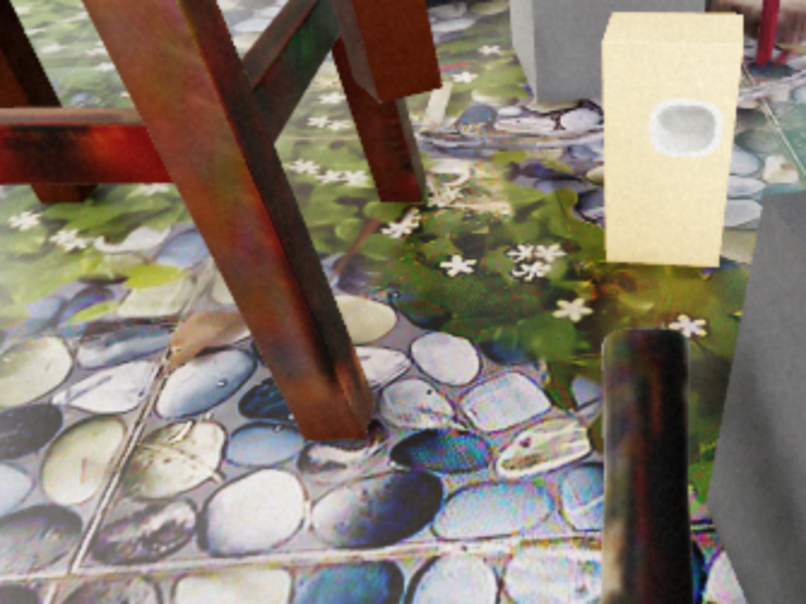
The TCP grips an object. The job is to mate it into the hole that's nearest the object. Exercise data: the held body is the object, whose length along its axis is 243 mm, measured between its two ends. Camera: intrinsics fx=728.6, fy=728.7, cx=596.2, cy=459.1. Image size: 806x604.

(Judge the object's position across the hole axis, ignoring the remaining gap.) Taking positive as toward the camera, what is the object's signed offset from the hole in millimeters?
+16.1 mm
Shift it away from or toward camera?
Away
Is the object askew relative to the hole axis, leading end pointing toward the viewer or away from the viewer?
Toward
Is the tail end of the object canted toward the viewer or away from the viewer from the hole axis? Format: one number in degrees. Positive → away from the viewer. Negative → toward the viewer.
13
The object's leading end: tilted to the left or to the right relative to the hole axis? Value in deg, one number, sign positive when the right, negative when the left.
-6
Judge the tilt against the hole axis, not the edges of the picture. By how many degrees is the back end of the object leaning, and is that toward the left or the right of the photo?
6°, toward the right.
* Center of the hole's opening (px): (685, 128)
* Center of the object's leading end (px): (646, 344)
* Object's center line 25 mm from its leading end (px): (646, 407)
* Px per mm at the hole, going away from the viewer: 1.9
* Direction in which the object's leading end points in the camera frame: [0.03, -0.87, 0.49]
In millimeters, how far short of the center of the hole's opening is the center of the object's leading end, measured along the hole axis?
Can't tell exactly at this size: about 168 to 212 mm. A closer look would help.
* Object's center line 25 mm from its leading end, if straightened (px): (639, 395)
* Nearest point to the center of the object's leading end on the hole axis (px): (655, 382)
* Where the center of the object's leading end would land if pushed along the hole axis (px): (680, 96)
